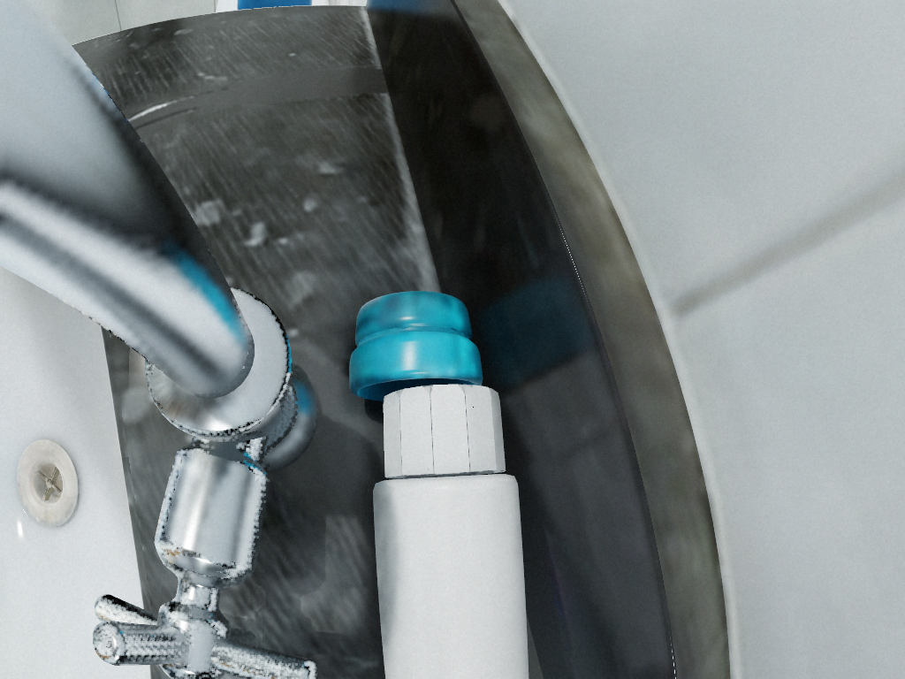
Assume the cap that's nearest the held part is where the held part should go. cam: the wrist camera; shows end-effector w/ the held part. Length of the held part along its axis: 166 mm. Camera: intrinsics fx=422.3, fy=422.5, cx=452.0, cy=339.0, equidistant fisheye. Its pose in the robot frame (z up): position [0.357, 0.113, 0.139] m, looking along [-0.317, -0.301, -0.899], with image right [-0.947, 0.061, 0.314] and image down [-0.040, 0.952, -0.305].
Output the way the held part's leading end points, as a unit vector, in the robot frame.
[-0.02, -1.00, -0.04]
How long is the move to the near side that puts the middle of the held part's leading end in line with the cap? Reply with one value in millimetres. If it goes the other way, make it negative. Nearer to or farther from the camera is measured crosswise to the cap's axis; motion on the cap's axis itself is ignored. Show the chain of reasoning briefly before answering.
Leading end at x=440, y=398, cap at x=416, y=391
Gap along the axis ≈ 3.0 mm
Pushed straight in, it lands at x=439, y=388
Its miss has a component of 1.4 px to the near side
Scale that way ≈ 0.64 px/mm
Offset = 1.4 / 0.64 = 2.2 mm
=> -2.2
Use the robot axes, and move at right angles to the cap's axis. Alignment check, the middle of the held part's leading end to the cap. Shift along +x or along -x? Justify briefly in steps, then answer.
Move right ≈ -6.8 mm, along [-0.96, -0.02, 0.27]
Move to the far side ≈ 2.1 mm, along [-0.27, 0.00, -0.96]
x: -6.8 × -0.96 + 2.1 × -0.27 = 6.0 mm
=> +x
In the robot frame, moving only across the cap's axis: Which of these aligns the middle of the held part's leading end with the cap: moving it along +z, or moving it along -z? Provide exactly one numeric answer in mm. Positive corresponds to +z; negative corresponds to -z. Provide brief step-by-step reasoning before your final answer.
Move right ≈ -6.8 mm, along [-0.96, -0.02, 0.27]
Move to the far side ≈ 2.1 mm, along [-0.27, 0.00, -0.96]
z: -6.8 × 0.27 + 2.1 × -0.96 = -3.9 mm
=> -3.9
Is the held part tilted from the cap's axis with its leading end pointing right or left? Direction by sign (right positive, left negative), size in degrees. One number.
1
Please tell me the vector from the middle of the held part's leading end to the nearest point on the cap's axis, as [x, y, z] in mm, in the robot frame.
[5.9, 0.1, -3.9]
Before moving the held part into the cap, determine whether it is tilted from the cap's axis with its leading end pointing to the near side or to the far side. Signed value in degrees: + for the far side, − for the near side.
3
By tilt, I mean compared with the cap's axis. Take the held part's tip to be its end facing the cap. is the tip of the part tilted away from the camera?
yes
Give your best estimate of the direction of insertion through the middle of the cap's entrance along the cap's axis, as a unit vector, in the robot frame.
[0.02, -1.00, 0.00]
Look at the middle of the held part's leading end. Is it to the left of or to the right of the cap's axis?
right
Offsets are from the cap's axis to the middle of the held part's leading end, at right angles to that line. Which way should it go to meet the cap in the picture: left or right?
Left
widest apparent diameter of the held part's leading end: 115 px
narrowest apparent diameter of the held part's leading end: 25 px
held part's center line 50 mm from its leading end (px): x=450, y=572
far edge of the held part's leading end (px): x=439, y=409
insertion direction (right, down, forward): [-0.08, -0.95, 0.30]
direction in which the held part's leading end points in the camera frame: [-0.06, -0.94, 0.35]
